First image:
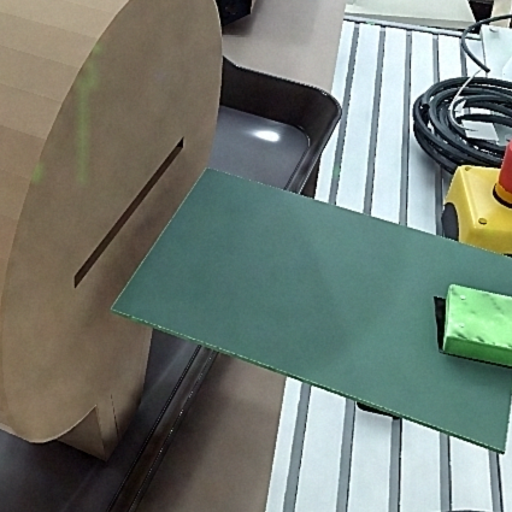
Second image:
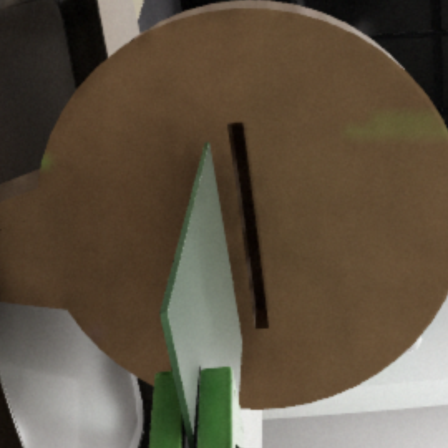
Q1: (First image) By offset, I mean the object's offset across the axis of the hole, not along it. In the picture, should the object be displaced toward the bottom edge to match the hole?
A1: No
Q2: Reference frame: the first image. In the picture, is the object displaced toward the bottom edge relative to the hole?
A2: Yes
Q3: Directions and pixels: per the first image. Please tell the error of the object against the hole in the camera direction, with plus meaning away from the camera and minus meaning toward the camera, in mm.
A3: +6.5 mm
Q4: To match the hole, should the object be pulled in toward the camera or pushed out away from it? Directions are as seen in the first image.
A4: Pulled in
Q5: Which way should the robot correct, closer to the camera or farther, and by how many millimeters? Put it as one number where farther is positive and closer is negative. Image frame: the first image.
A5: -6.5 mm
